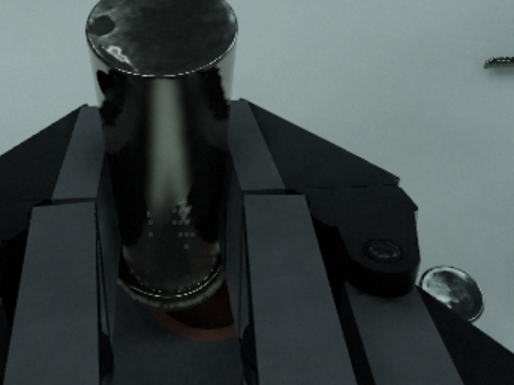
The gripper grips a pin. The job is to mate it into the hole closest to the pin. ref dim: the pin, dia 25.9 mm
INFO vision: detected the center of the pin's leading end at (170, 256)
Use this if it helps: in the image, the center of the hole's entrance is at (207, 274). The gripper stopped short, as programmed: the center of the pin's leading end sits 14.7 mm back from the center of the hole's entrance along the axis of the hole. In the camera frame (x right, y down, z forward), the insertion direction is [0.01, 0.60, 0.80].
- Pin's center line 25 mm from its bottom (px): (168, 193)
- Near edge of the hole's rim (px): (206, 329)
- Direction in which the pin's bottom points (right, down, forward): [0.01, 0.60, 0.80]
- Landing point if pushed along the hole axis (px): (171, 286)
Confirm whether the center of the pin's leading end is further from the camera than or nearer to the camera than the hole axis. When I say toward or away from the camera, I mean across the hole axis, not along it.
Nearer
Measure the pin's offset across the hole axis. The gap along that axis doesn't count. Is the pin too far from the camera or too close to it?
Too close to the camera, by 3.3 mm.
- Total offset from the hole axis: 9.1 mm
